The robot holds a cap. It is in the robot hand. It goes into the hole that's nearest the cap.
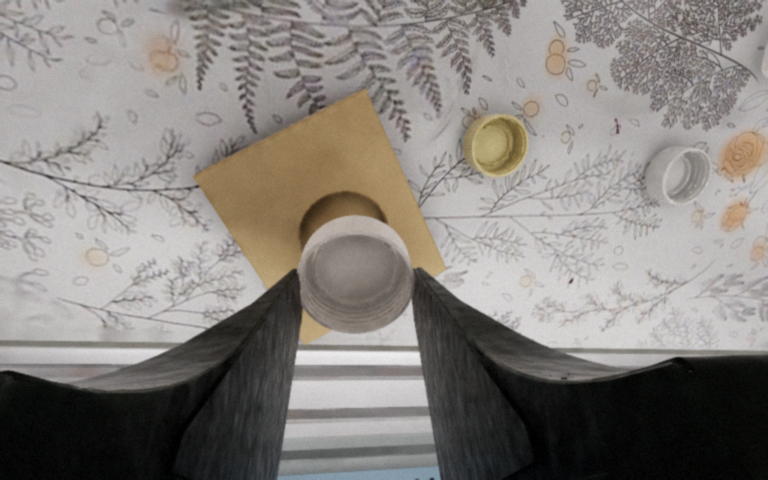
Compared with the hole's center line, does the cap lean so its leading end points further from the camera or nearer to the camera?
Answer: nearer
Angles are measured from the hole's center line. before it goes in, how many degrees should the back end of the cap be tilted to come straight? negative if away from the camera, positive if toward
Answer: +4°
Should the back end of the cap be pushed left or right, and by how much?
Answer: Right, 10°
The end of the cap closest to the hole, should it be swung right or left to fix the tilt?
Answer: It should be swung left.
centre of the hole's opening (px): (345, 236)
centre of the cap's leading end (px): (355, 263)
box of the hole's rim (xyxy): [298, 191, 389, 278]
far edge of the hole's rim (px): (360, 275)
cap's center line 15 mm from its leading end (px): (355, 283)
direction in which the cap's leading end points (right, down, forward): [-0.07, -0.41, 0.91]
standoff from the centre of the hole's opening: 33 mm
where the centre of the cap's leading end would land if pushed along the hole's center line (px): (345, 237)
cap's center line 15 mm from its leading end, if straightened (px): (361, 278)
